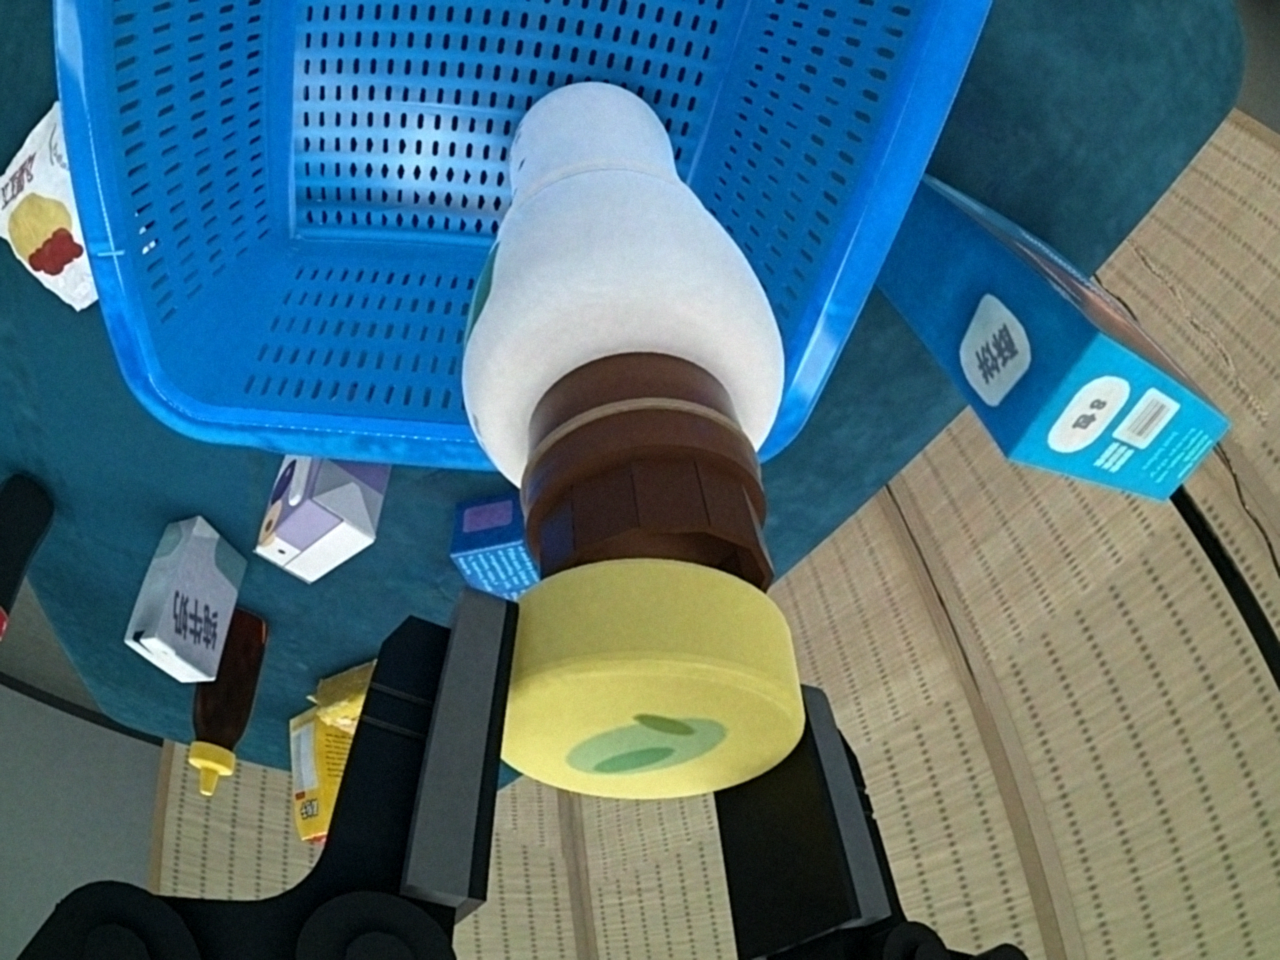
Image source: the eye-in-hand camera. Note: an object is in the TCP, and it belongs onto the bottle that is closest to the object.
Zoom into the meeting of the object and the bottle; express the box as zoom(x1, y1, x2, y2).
zoom(360, 450, 840, 930)
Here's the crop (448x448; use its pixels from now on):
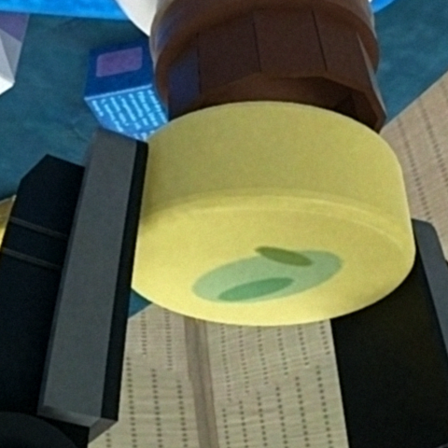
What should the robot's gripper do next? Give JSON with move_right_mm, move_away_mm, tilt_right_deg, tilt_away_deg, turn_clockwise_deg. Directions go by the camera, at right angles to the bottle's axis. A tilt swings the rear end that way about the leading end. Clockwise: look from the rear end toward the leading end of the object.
{"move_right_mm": 3.2, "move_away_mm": 0.4, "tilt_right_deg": 6, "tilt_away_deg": 7, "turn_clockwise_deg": 0}
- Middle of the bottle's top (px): (278,138)
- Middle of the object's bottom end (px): (264,187)
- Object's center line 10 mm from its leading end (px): (263,247)
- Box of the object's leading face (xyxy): [127, 95, 400, 249]
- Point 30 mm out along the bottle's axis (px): (307,328)
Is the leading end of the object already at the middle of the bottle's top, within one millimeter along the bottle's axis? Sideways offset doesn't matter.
No
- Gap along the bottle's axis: 8.3 mm
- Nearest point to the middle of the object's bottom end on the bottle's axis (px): (285,185)
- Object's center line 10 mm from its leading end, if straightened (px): (272,250)
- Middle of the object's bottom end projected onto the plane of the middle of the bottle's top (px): (257,140)
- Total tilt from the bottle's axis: 9°
